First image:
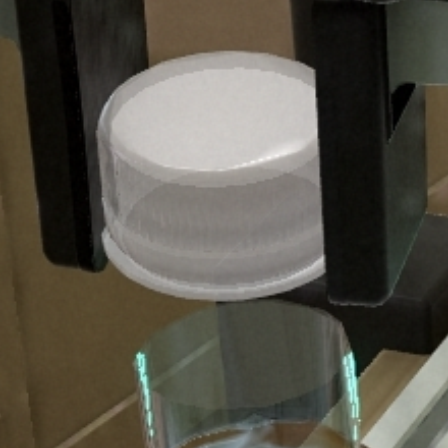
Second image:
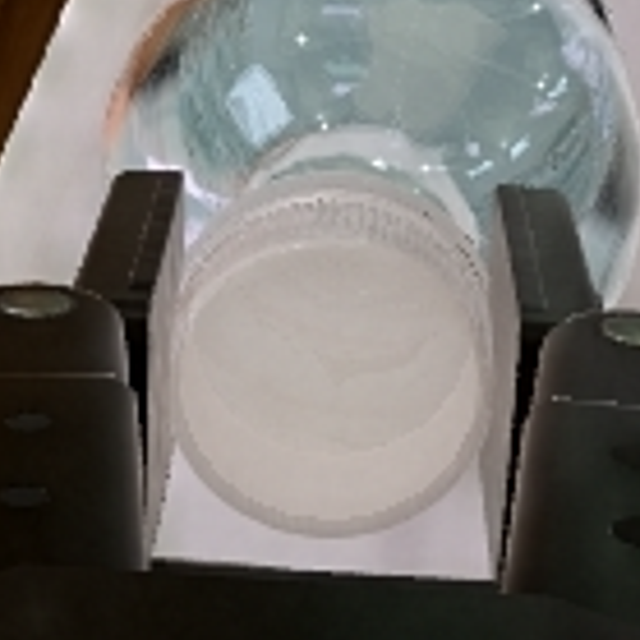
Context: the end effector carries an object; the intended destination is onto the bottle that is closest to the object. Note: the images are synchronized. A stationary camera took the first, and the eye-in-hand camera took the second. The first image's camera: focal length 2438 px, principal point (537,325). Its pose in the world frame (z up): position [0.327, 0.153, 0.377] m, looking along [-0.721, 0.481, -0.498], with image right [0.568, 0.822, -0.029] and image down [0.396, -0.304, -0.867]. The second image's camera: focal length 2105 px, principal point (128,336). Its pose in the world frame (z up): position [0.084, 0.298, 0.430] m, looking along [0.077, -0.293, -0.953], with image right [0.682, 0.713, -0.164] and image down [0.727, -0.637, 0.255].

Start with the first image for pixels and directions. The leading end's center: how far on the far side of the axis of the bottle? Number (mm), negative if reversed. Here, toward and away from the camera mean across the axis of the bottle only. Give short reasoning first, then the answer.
The first image: leading end at (232,225), bottle at (243,352)
The second image: leading end at (331,327), bottle at (341,283)
Let g be the gap along the axis, d the offset away from the first image's camera, and s the offset to the right in the first image
s ≈ 0.2 mm
In the first image it looks 14.0 mm out along the axis: 0.87 g + 0.5 d = 14.0
In the second image it looks 3.9 mm out along the axis: 0.24 g - 0.82 d - 0.52 s = 3.9
Solving: g = 16.2 mm, d = -0.1 mm
Final answer: -0.1
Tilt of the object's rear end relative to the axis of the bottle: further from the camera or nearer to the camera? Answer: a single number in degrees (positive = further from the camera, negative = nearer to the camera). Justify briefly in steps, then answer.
Leading end at (232,225)
10 mm back along its center line: (225,148)
If it were straight, that would be at (223,143)
The difference has a component of 4.8 px nearer to the camera
At about 3.96 px/mm, that's 4.8 / 3.96 = 1.2 mm
Its rear end leans asin(1.2 / 10) = 7° that way, so its leading end points further from the camera
Final answer: -7
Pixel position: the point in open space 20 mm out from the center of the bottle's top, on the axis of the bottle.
(227,194)
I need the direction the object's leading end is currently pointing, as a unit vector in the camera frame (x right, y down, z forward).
[0.00, 0.80, 0.60]
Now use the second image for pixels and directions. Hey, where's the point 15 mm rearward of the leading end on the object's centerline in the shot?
(326,395)
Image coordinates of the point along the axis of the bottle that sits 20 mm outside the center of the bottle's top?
(325,338)
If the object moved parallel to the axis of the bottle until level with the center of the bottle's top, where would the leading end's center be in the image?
(343,284)
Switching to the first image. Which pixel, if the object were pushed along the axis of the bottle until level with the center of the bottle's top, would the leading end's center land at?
(245,352)
